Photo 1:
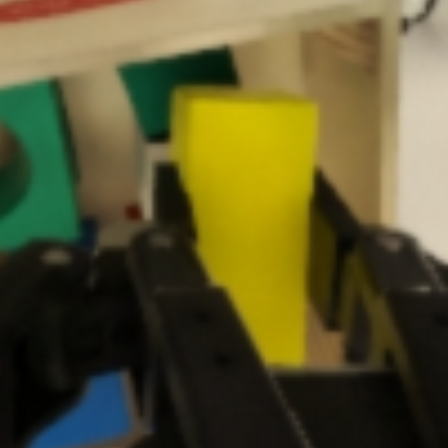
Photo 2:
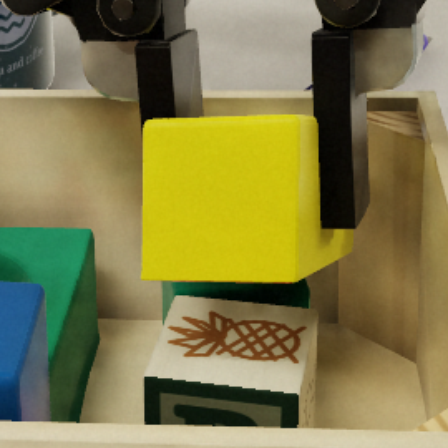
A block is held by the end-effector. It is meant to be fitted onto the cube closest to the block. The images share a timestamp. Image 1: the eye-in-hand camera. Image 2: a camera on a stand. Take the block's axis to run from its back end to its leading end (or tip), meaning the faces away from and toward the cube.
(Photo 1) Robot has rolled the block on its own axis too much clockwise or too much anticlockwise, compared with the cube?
clockwise
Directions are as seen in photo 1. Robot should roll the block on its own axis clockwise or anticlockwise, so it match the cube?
anticlockwise
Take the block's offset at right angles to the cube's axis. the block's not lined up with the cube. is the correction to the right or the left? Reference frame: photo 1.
to the left
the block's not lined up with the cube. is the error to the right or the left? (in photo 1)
to the right
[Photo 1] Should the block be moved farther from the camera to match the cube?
Yes
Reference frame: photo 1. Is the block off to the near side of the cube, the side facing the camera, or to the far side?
near
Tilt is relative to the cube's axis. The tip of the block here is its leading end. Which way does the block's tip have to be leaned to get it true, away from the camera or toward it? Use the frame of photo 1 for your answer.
Toward
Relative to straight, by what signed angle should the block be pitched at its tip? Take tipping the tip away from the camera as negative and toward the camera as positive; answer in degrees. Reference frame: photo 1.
+24°
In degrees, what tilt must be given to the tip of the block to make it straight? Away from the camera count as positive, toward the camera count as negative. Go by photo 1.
-24°
